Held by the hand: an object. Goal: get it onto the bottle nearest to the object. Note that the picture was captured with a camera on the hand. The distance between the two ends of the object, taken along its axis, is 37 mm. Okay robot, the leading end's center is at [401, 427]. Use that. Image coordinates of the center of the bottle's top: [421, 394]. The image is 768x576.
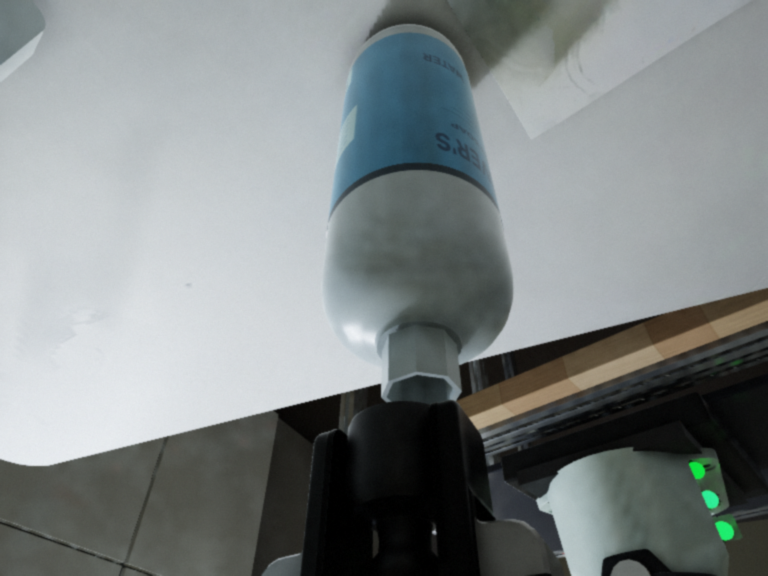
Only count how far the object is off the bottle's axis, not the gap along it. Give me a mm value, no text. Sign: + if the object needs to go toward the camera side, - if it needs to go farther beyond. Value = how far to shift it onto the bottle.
-4
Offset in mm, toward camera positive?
4 mm
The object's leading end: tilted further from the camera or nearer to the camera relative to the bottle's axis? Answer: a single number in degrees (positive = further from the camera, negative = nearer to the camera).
0
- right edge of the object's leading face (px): [455, 425]
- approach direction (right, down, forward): [0.01, -0.73, 0.69]
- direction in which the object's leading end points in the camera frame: [0.00, -0.73, 0.69]
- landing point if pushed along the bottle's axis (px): [401, 386]
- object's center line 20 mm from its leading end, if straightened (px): [402, 505]
